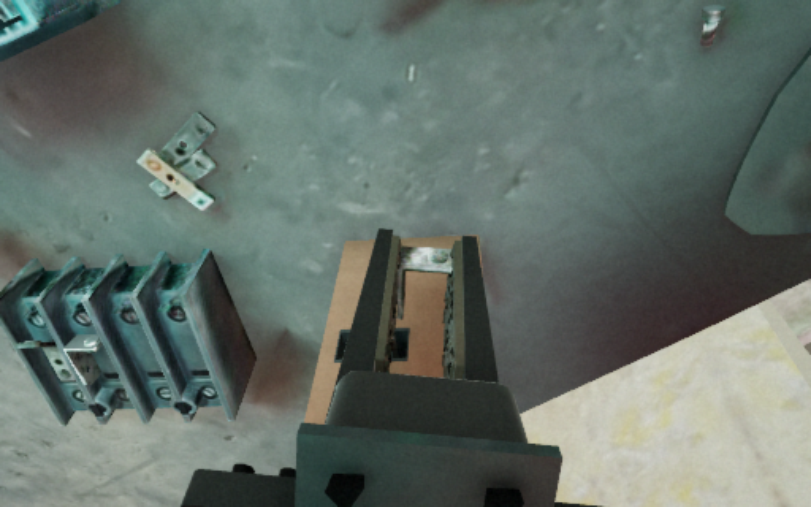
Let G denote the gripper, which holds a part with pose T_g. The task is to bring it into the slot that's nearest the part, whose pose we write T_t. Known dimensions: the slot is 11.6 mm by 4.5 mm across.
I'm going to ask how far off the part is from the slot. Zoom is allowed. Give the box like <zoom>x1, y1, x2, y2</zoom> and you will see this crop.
<zoom>330, 230, 510, 410</zoom>
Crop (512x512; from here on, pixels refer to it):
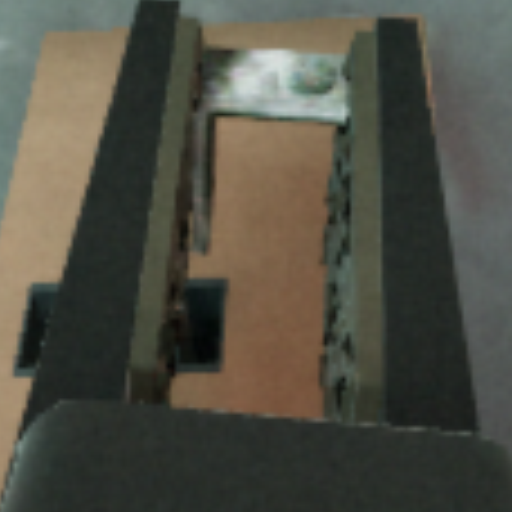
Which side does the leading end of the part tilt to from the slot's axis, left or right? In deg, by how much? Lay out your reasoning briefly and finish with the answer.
Leading end at [202, 234]
20 mm back along its center line: [206, 89]
If it were straight, that would be at [181, 92]
The difference has a component of 25.2 px right
At about 10.0 px/mm, that's 25.2 / 10.0 = 2.5 mm
Its back end leans asin(2.5 / 20) = 7° that way, so its leading end points left
Answer: Left, 7 degrees
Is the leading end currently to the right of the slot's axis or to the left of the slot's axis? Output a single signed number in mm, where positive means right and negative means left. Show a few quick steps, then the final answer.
Leading end at [202, 234], slot at [200, 323]
Gap along the axis ≈ 14.3 mm
Pushed straight in, it lands at [215, 324]
Its miss has a component of 14.6 px right
Scale that way ≈ 8.79 px/mm
Offset = 14.6 / 8.79 = 1.7 mm
Answer: 1.7
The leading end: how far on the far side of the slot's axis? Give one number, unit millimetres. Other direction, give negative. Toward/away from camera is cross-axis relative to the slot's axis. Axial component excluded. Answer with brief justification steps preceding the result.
Leading end at [202, 234], slot at [200, 323]
Gap along the axis ≈ 14.3 mm
Pushed straight in, it lands at [215, 324]
Its miss has a component of 2.8 px to the near side
Scale that way ≈ 6.57 px/mm
Offset = 2.8 / 6.57 = 0.4 mm
Answer: -0.4
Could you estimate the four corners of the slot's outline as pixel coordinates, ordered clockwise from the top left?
[184, 286], [222, 285], [217, 362], [177, 363]
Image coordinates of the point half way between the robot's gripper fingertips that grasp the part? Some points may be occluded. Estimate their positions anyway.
[267, 112]
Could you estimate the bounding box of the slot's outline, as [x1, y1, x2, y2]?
[177, 285, 222, 363]
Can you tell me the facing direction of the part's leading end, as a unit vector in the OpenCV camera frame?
[-0.03, 0.79, 0.61]
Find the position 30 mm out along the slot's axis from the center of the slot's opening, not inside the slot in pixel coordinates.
[170, 124]
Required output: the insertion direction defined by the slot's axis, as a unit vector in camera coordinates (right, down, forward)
[0.10, 0.78, 0.62]
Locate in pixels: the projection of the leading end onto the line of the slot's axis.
[186, 234]
